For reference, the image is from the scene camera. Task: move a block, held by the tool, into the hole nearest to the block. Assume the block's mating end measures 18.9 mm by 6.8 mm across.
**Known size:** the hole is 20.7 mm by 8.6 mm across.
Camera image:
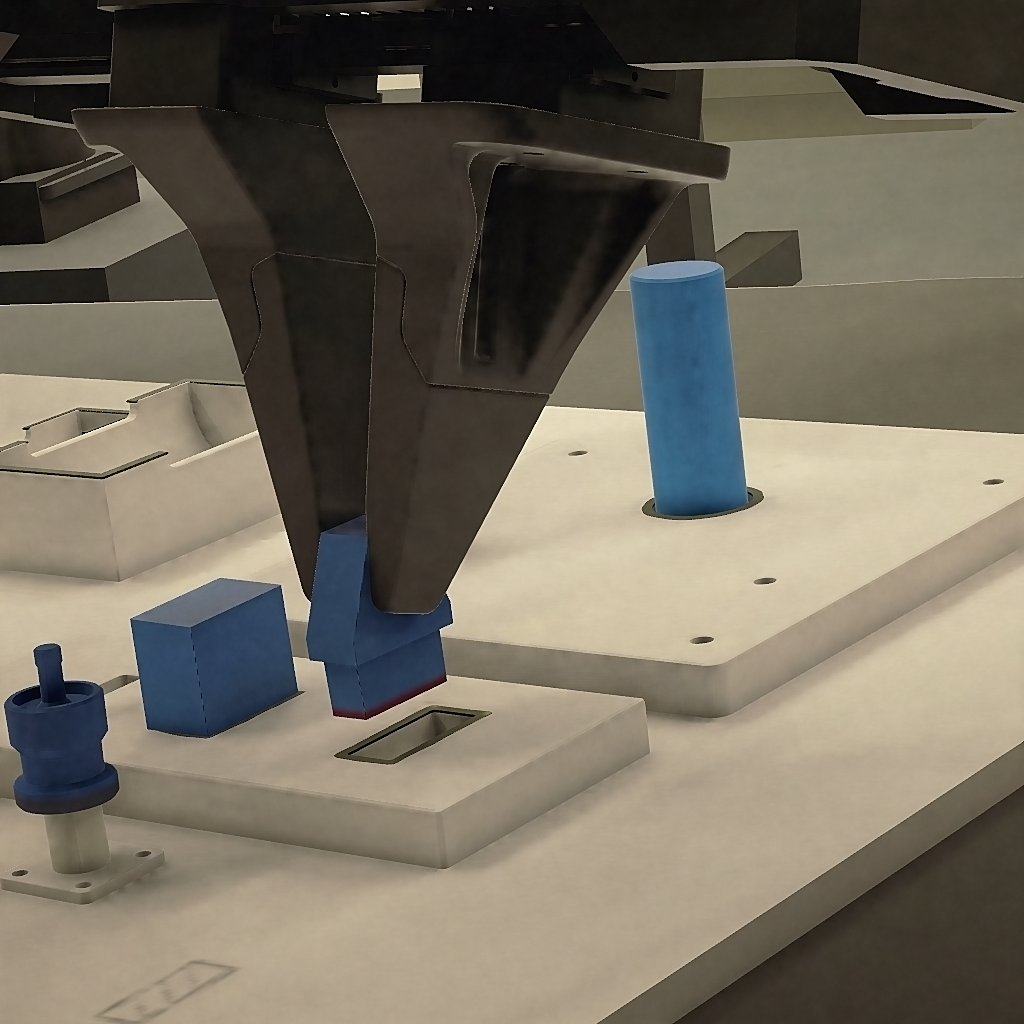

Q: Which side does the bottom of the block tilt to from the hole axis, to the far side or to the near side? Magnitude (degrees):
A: 0.8 deg to the near side
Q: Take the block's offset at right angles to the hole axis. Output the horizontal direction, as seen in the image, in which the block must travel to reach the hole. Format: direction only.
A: right
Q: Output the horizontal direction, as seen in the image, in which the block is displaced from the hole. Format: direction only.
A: left
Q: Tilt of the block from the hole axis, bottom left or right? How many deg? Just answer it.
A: 0.6 deg right
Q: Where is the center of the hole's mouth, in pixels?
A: (411, 734)
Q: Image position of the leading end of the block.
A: (390, 699)
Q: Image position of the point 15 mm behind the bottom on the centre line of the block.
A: (375, 601)
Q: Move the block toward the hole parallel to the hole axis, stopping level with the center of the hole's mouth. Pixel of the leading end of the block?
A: (395, 738)
